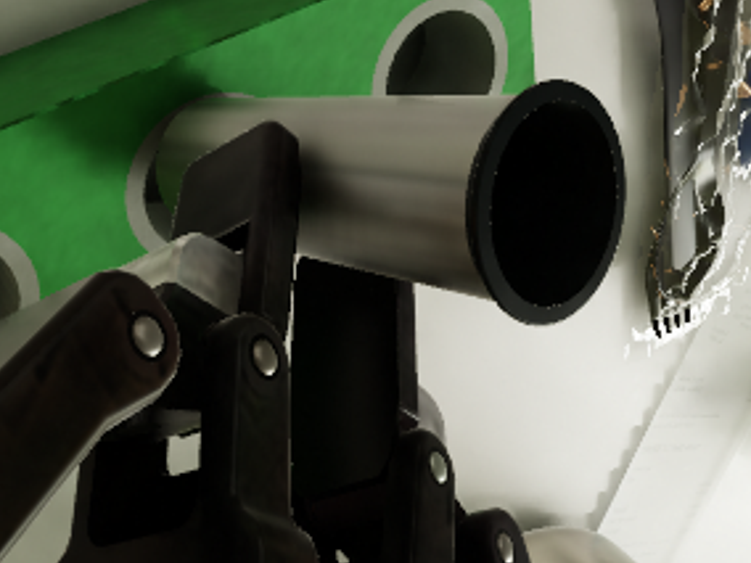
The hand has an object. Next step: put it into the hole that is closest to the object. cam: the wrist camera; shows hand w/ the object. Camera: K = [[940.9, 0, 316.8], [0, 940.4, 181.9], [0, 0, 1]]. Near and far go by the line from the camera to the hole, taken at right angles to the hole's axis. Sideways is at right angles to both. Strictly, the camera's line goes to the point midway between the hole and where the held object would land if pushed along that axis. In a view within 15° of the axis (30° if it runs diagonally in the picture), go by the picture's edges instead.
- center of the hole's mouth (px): [216, 183]
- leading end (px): [213, 165]
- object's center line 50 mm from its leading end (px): [389, 185]
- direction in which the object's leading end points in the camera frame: [-0.64, -0.08, 0.76]
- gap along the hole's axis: 0.005 m
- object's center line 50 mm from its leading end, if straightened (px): [350, 278]
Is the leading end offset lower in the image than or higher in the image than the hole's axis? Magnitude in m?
higher, 0.002 m
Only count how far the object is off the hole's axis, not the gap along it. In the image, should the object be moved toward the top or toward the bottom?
Bottom
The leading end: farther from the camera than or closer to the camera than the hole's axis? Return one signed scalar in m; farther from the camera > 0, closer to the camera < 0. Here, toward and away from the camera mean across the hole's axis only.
-0.007
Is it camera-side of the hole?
Yes.
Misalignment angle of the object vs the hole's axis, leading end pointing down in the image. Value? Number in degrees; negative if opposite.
18
